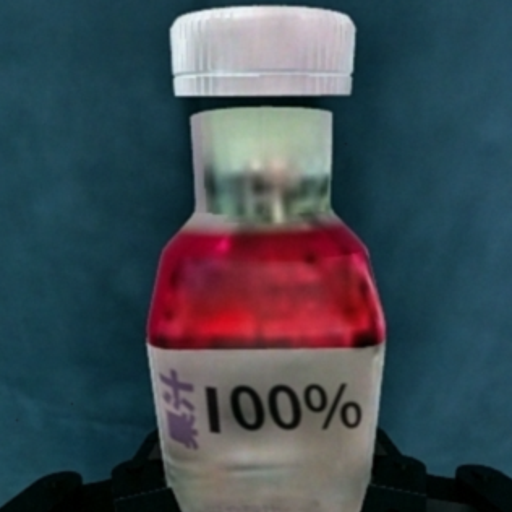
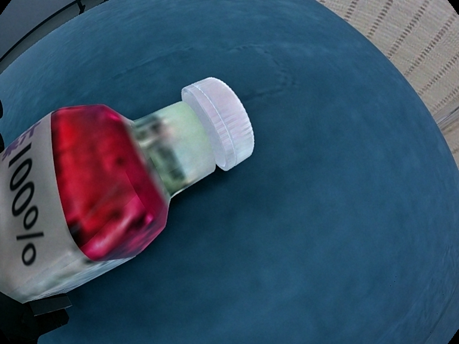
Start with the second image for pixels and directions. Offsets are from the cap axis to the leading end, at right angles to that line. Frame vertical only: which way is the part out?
Toward the bottom
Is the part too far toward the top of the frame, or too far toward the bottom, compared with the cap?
Too far toward the bottom
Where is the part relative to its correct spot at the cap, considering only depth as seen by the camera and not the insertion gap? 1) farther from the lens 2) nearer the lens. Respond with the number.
1
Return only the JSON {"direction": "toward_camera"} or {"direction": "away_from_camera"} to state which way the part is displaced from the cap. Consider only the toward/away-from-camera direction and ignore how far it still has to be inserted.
{"direction": "away_from_camera"}
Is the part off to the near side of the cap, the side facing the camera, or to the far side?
far
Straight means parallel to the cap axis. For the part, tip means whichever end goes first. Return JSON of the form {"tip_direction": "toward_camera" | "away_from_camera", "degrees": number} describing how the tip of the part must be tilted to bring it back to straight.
{"tip_direction": "toward_camera", "degrees": 7.0}
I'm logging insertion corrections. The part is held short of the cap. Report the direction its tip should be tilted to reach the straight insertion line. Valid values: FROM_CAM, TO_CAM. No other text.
TO_CAM
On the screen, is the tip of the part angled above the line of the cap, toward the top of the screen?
No
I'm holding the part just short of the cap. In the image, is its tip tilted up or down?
Down
